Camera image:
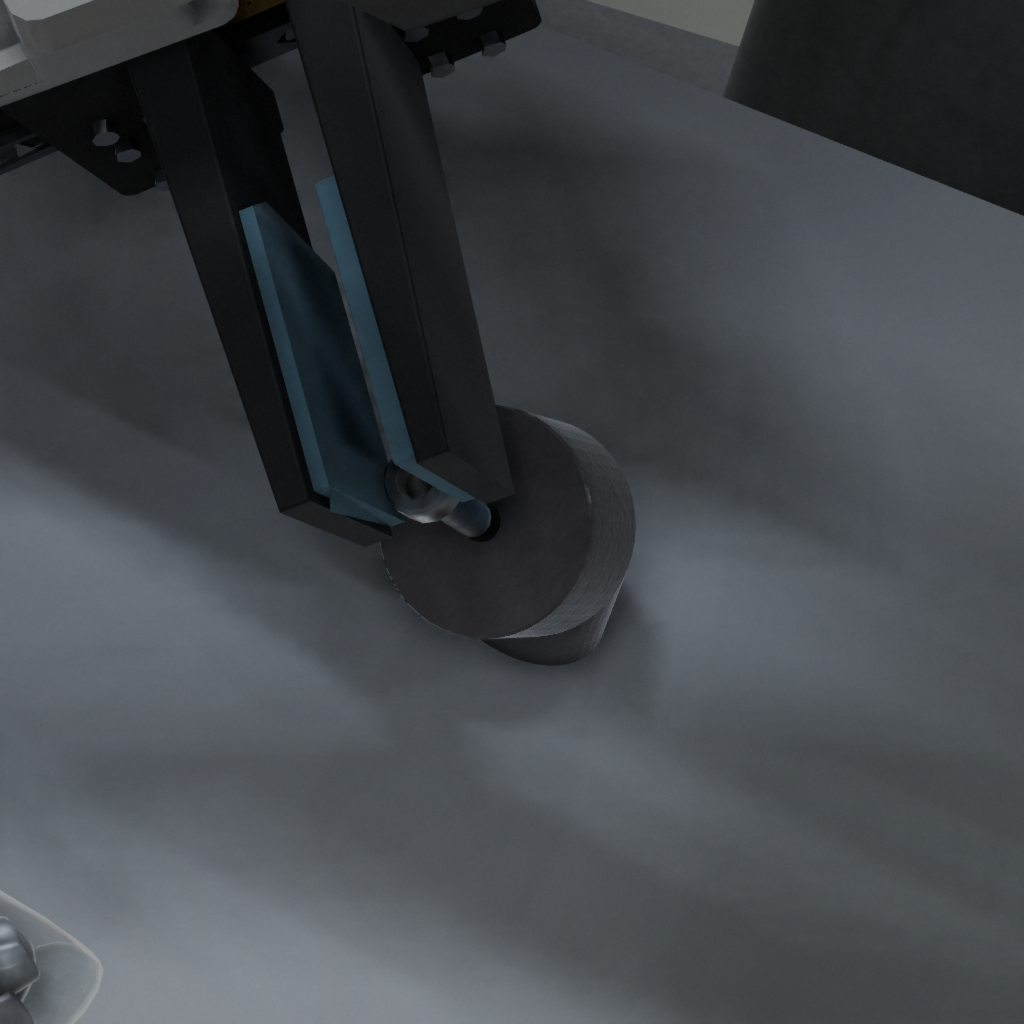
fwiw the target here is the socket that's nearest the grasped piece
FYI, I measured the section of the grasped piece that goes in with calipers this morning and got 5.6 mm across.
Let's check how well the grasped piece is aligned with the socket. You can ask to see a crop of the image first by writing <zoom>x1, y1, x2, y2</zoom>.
<zoom>320, 420, 510, 610</zoom>
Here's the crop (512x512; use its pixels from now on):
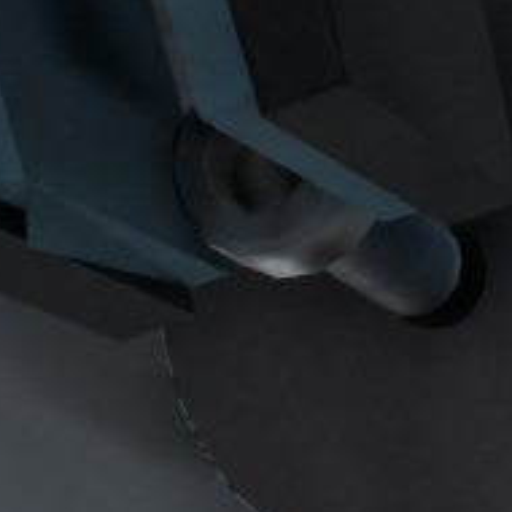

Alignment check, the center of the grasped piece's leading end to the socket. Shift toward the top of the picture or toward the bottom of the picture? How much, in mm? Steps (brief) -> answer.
Leading end at (415, 268), socket at (433, 272)
Gap along the axis ≈ 2.3 mm
Pushed straight in, it lands at (432, 270)
Its miss has a component of 2.6 px toward the top of the picture
Scale that way ≈ 18.06 px/mm
Offset = 2.6 / 18.06 = 0.1 mm
Final answer: down, 0.1 mm

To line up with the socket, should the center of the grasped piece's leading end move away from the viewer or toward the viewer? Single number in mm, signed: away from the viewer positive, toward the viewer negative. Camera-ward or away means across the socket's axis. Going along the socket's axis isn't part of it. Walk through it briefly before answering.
Leading end at (415, 268), socket at (433, 272)
Gap along the axis ≈ 2.3 mm
Pushed straight in, it lands at (432, 270)
Its miss has a component of 1.6 px away from the viewer
Scale that way ≈ 16.43 px/mm
Offset = 1.6 / 16.43 = 0.1 mm
Final answer: -0.1

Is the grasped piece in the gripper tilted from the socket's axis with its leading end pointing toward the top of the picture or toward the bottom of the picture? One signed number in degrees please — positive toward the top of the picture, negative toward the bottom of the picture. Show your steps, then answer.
Leading end at (415, 268)
20 mm back along its center line: (296, 185)
If it were straight, that would be at (251, 248)
The difference has a component of 68.1 px toward the top of the picture
At about 19.71 px/mm, that's 68.1 / 19.71 = 3.5 mm
Its rear end leans asin(3.5 / 20) = 10° that way, so its leading end points toward the bottom of the picture
Final answer: -10

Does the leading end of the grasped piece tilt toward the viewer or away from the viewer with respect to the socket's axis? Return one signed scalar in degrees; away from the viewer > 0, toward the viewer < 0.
6

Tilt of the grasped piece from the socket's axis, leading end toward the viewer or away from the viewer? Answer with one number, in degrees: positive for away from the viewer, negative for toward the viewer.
6

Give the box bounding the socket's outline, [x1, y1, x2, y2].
[381, 216, 486, 329]

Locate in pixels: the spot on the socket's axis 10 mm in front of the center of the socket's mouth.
(356, 263)

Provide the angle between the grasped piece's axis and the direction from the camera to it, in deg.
22 degrees

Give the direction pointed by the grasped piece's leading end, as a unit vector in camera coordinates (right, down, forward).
[0.28, 0.21, 0.94]

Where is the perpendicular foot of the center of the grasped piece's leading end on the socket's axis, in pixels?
(416, 270)
